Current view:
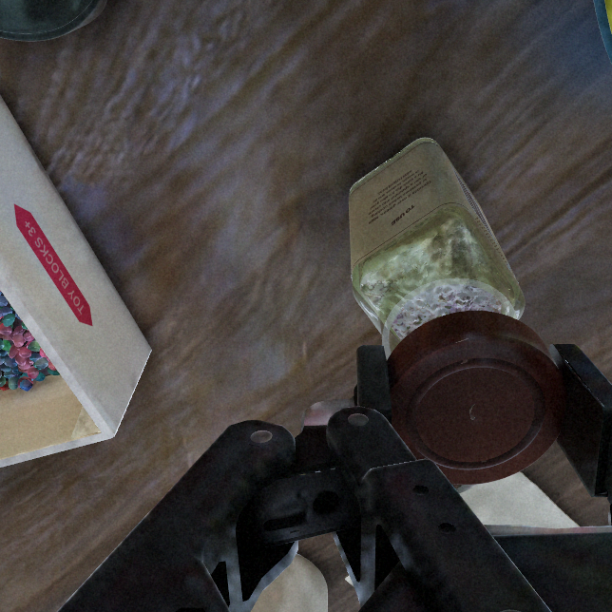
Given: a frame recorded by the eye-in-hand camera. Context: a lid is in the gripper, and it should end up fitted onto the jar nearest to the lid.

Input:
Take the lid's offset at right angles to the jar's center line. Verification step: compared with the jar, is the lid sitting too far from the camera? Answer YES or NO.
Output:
YES
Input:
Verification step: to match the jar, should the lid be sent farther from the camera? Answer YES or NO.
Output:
NO
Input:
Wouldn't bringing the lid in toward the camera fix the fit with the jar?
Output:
Yes
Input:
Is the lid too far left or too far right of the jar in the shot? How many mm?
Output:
Right, 1 mm
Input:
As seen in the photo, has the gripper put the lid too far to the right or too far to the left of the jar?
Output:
It has put it too far to the right.
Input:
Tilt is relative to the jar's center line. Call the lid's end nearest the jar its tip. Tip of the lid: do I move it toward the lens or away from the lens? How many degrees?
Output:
Toward the lens, 2°
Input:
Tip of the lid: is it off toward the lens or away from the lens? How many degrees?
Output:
Away from the lens, 2°
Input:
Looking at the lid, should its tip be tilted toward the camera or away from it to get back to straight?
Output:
toward
